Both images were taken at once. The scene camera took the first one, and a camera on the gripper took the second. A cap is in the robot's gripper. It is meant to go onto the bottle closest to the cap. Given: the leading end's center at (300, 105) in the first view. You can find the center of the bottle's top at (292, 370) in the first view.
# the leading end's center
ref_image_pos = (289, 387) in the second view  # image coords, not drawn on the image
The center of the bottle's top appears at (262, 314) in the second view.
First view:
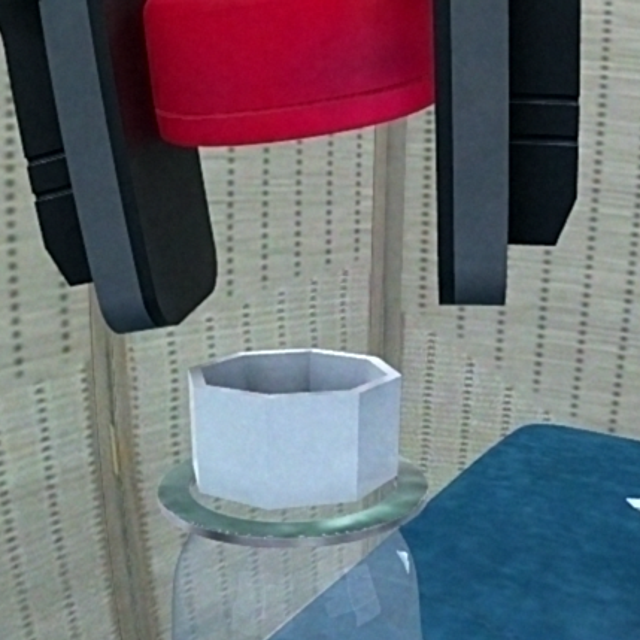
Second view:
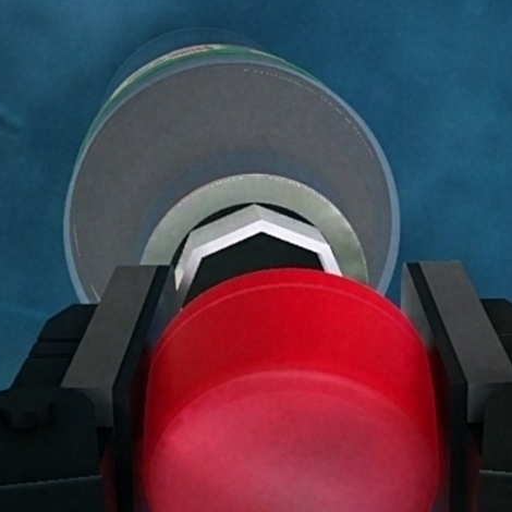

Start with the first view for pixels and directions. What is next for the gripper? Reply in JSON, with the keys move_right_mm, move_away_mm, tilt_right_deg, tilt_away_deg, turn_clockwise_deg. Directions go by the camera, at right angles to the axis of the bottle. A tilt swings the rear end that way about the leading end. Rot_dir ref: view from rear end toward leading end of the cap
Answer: {"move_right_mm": -0.4, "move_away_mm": 0.2, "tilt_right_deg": 9, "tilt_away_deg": 19, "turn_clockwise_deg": 0}
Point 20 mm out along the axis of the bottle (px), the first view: (294, 197)
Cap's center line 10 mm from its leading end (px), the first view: (289, 19)
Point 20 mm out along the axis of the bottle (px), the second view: (276, 357)
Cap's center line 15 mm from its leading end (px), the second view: (291, 483)
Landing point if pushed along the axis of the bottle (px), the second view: (265, 315)
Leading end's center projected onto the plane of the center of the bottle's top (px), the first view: (295, 370)
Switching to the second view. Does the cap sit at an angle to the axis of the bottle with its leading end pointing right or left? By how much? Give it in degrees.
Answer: Right, 11°
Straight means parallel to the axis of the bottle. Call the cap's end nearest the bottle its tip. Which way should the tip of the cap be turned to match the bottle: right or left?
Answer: Left
